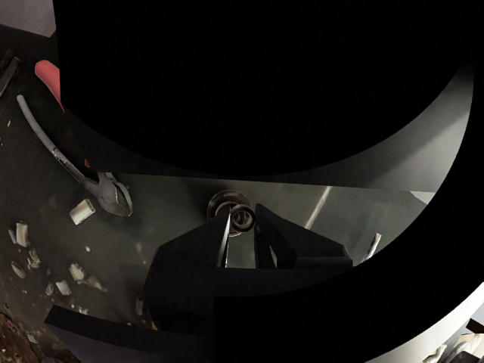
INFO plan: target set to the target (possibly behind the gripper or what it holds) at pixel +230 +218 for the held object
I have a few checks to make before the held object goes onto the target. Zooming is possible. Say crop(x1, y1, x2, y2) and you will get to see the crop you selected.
crop(190, 180, 290, 280)
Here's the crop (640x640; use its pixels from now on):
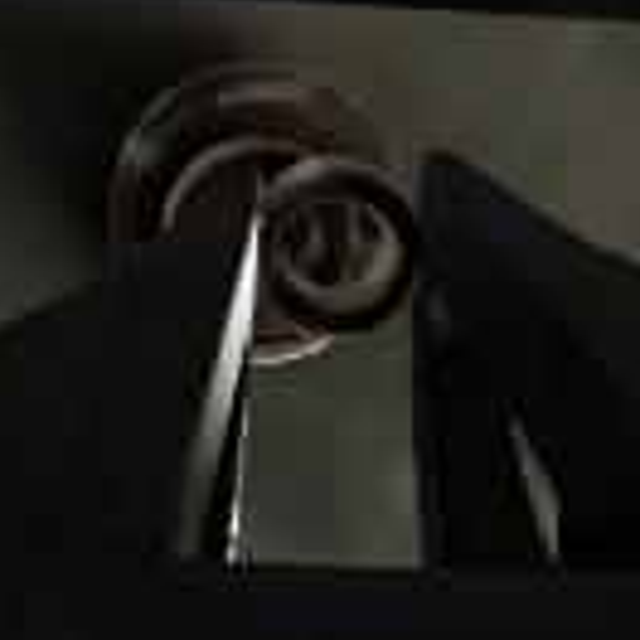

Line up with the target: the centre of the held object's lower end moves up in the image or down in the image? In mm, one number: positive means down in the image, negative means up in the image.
+1.0

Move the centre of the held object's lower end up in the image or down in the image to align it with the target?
Down

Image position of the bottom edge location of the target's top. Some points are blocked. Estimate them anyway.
x=262, y=338

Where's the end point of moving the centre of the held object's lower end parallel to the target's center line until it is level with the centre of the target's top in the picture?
x=329, y=232

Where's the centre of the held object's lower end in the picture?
x=332, y=237

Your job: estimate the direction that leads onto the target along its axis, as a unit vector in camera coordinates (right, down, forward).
[-0.11, -0.06, 0.99]

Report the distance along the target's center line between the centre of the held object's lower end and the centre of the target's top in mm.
Unclear when looking along the axis: probably 0 to 13 mm. A look from the side would settle it.

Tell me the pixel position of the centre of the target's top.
x=261, y=243

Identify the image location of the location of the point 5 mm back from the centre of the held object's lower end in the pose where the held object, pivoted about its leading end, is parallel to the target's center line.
x=337, y=248

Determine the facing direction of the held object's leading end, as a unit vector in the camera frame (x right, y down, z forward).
[-0.05, -0.05, 1.00]

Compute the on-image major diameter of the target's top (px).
195 px

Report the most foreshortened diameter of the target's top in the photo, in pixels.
187 px

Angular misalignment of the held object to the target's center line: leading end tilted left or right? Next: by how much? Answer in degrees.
Right, 3 degrees

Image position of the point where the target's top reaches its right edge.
x=359, y=241

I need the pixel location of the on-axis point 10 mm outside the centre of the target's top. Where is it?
x=268, y=267
